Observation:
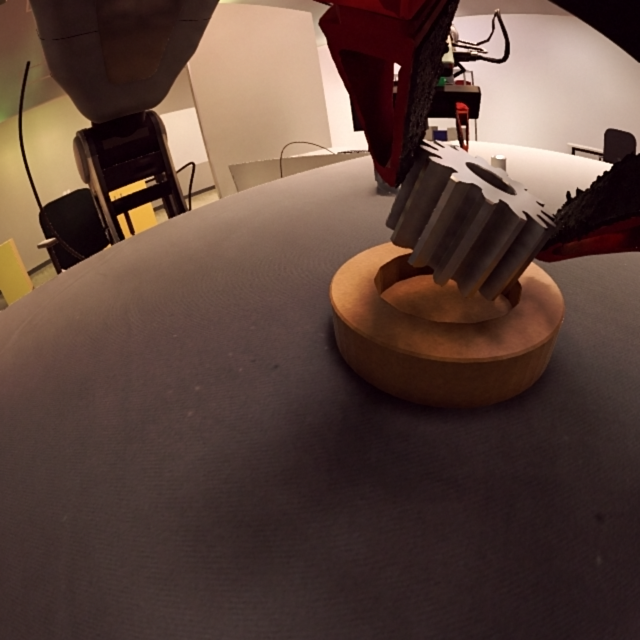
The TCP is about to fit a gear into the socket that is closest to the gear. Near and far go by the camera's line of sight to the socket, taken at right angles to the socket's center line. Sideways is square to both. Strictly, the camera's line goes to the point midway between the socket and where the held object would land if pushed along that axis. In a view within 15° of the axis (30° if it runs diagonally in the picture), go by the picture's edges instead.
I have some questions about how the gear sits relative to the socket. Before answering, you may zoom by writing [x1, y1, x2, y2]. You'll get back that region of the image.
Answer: [280, 120, 570, 410]
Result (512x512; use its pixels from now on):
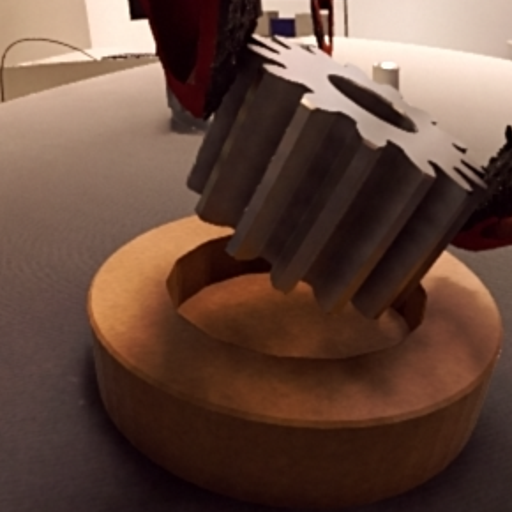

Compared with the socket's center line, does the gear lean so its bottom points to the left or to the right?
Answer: Left

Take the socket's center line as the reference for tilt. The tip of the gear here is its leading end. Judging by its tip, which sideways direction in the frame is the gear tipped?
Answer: Left

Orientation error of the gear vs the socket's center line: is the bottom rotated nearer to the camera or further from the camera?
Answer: Further

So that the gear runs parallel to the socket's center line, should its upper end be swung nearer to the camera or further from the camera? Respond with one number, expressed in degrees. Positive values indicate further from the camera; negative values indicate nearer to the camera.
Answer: +7

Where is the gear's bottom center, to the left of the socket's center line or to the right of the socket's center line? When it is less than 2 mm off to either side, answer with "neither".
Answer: neither

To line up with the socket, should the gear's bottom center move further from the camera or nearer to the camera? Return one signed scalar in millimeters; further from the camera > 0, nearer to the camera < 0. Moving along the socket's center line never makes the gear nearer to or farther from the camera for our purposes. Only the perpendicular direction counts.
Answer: +1
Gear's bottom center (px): (301, 227)
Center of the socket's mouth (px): (297, 280)
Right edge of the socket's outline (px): (426, 293)
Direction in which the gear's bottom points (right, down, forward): [-0.23, 0.63, 0.75]
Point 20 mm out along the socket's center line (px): (302, 172)
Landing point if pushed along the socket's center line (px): (298, 282)
